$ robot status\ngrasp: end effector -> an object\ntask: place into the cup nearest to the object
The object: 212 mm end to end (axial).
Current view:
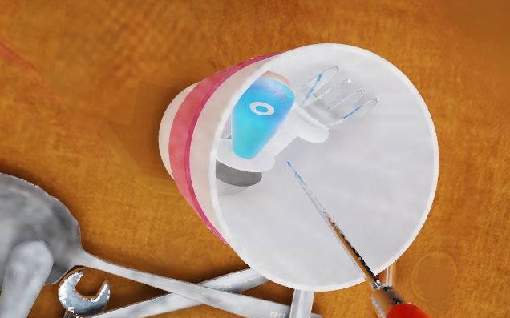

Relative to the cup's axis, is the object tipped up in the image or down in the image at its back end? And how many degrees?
10° down

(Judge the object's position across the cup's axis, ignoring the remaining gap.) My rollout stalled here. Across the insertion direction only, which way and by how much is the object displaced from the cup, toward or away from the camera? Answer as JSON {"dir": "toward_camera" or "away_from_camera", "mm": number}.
{"dir": "toward_camera", "mm": 16.2}

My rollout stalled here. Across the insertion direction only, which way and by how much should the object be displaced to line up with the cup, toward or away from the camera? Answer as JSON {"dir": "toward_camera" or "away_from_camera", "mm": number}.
{"dir": "away_from_camera", "mm": 16.2}

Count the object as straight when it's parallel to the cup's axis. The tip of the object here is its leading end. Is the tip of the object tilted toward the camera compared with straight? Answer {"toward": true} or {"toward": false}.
{"toward": false}

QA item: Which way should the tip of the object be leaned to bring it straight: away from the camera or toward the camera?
The tip should be leaned 8° toward the camera.
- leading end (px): [289, 166]
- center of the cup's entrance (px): [330, 170]
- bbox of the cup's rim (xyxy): [215, 50, 434, 285]
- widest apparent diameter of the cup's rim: 237 px
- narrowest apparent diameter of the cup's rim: 217 px
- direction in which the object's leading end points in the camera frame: [-0.14, -0.25, 0.96]
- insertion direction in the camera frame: [-0.31, -0.12, 0.94]
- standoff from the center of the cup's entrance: 2.7 mm
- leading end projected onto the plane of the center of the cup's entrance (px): [287, 166]
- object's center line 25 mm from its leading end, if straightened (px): [317, 174]
